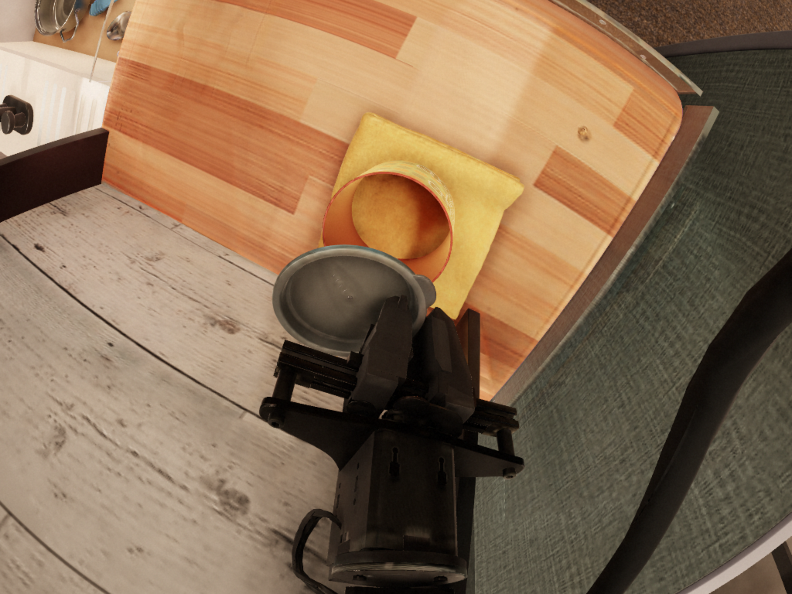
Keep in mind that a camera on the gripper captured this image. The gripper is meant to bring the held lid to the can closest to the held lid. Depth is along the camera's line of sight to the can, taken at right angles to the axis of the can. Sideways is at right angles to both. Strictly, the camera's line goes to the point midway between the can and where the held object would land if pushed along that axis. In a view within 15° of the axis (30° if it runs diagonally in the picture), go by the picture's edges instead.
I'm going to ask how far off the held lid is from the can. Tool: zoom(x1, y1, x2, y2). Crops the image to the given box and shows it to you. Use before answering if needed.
zoom(220, 110, 520, 410)
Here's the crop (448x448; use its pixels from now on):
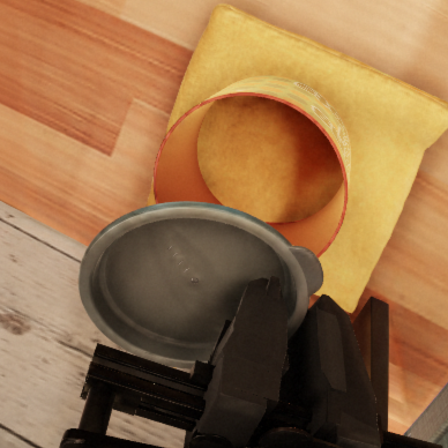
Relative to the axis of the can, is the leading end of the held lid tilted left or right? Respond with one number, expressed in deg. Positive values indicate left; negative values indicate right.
18
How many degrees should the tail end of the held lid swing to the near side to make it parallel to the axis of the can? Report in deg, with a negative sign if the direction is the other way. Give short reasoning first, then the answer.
Leading end at (194, 282)
10 mm back along its center line: (192, 308)
If it were straight, that would be at (185, 298)
The difference has a component of 5.6 px to the far side
At about 3.03 px/mm, that's 5.6 / 3.03 = 1.8 mm
Its tail end leans asin(1.8 / 10) = 10° that way, so its leading end points to the near side
Answer: 10
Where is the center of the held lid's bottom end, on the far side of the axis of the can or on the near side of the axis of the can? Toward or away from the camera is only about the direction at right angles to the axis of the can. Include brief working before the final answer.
Leading end at (194, 282), can at (247, 191)
Gap along the axis ≈ 28.7 mm
Pushed straight in, it lands at (217, 245)
Its miss has a component of 61.8 px to the far side
Scale that way ≈ 2.82 px/mm
Offset = 61.8 / 2.82 = 21.9 mm
Answer: far side
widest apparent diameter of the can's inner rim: 192 px
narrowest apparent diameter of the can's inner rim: 179 px
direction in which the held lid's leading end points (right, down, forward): [-0.02, -0.70, 0.72]
